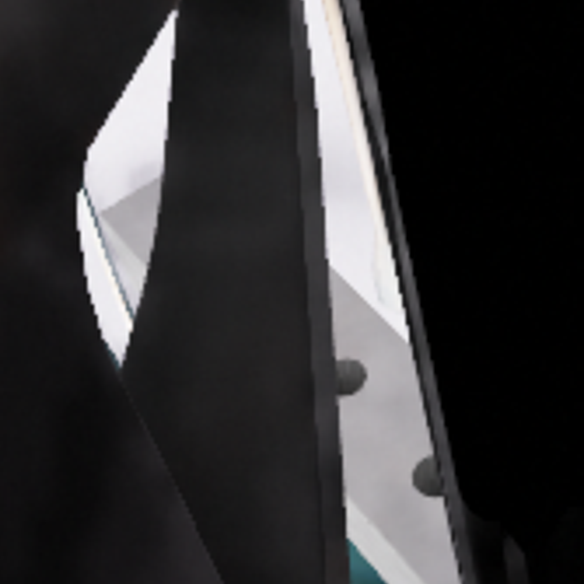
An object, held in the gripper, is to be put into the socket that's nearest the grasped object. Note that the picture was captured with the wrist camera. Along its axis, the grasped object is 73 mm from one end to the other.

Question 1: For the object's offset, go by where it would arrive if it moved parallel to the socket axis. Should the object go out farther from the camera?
No

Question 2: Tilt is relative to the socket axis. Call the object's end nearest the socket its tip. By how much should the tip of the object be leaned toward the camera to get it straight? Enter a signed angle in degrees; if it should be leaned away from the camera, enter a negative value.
7°
